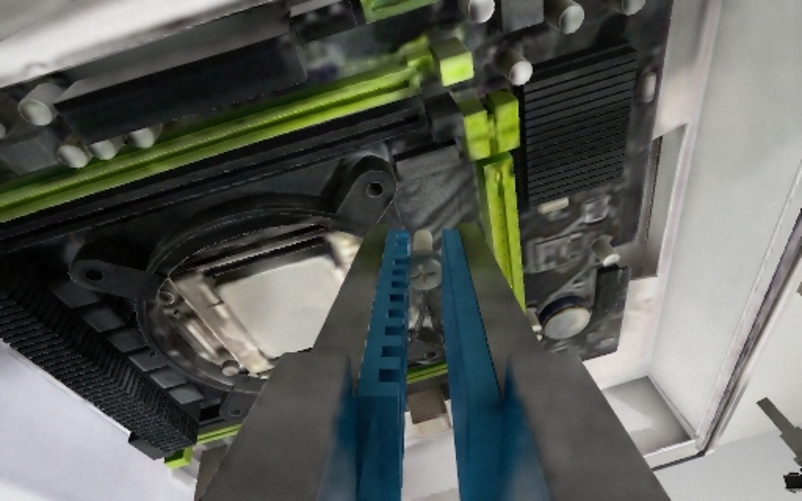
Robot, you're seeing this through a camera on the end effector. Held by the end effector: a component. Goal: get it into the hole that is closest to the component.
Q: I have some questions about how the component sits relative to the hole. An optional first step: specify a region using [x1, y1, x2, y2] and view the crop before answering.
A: [300, 90, 520, 310]
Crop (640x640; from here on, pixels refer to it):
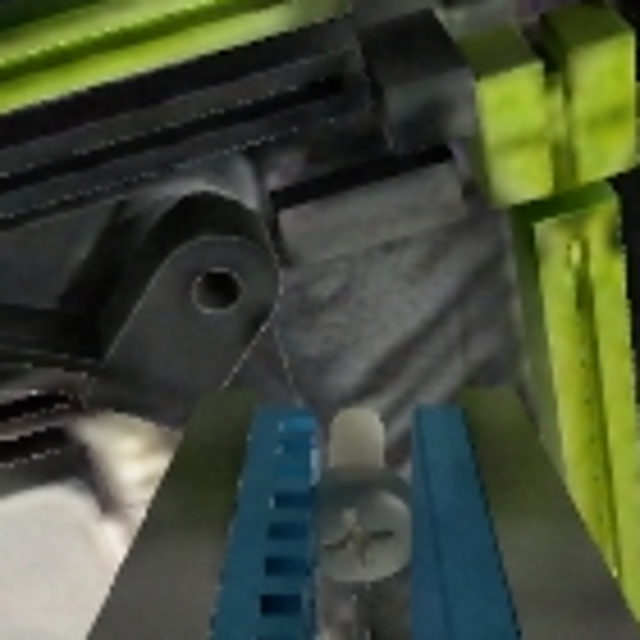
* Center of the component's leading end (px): (356, 427)
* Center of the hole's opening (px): (217, 291)
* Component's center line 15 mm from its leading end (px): (357, 537)
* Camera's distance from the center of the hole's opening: 11.9 cm
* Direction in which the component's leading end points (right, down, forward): [0.04, -0.51, 0.86]
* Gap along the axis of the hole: 24 mm
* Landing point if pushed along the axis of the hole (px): (300, 260)

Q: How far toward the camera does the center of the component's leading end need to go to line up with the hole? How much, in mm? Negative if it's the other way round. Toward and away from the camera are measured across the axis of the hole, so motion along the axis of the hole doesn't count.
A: -1

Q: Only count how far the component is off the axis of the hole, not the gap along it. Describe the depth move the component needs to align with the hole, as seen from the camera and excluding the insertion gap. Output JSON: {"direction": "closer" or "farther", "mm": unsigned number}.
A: {"direction": "farther", "mm": 1}

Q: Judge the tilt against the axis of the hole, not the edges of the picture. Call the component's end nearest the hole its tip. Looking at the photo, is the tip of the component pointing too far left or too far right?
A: It's pointing too far right.

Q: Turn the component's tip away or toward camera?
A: toward
